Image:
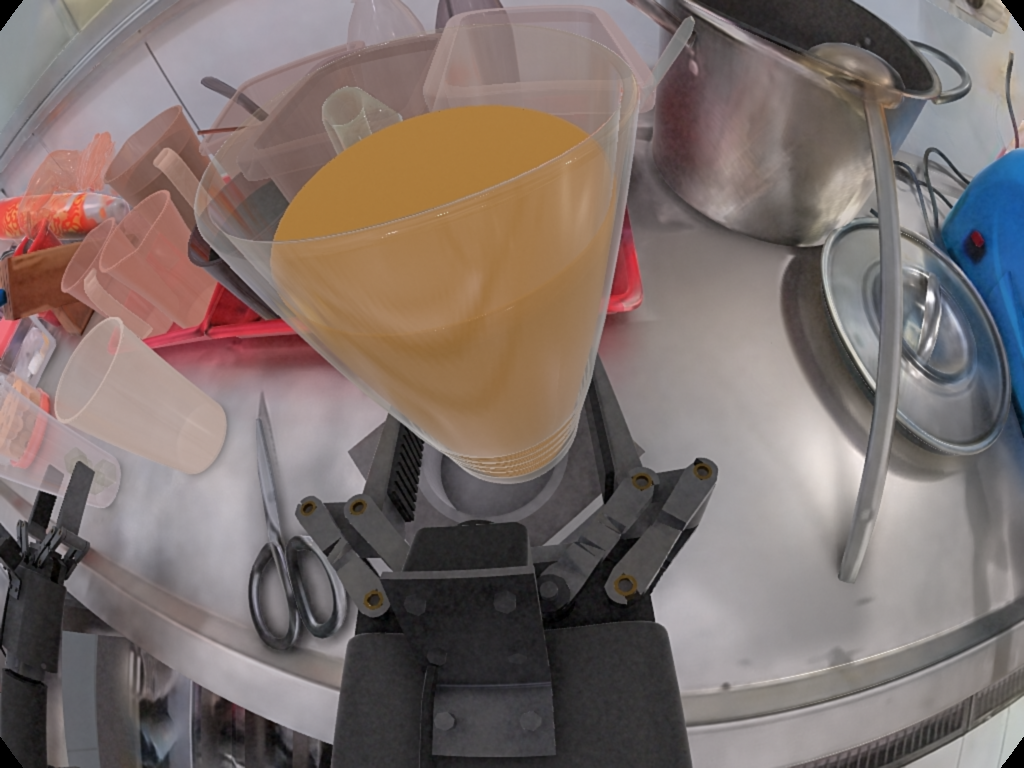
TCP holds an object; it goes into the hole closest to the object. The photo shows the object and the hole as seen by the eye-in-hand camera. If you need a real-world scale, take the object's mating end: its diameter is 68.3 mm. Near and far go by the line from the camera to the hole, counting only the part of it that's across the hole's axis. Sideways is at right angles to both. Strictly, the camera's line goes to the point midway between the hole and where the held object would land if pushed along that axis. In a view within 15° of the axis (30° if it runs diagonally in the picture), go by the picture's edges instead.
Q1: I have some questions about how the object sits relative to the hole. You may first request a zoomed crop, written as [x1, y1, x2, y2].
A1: [210, 120, 840, 750]
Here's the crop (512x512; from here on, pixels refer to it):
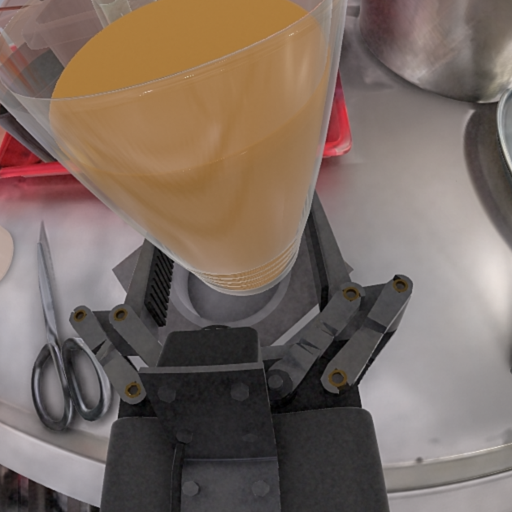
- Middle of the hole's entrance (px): [225, 266]
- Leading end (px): [243, 243]
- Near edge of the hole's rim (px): [249, 316]
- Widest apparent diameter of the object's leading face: 107 px
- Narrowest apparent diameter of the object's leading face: 98 px
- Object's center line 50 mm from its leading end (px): [229, 202]
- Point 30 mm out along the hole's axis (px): [215, 248]
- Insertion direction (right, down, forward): [0.14, 0.45, 0.88]
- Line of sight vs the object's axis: 23°
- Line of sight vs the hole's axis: 21°
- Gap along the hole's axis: 15 mm
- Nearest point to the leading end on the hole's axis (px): [221, 258]
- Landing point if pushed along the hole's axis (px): [247, 252]
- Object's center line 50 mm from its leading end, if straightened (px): [228, 203]
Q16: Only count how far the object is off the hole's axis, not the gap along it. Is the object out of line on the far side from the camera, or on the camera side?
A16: On the far side from the camera, 2 mm.
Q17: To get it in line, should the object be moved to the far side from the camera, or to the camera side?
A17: To the camera side, 2 mm.
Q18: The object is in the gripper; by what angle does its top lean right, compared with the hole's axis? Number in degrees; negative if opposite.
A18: 1
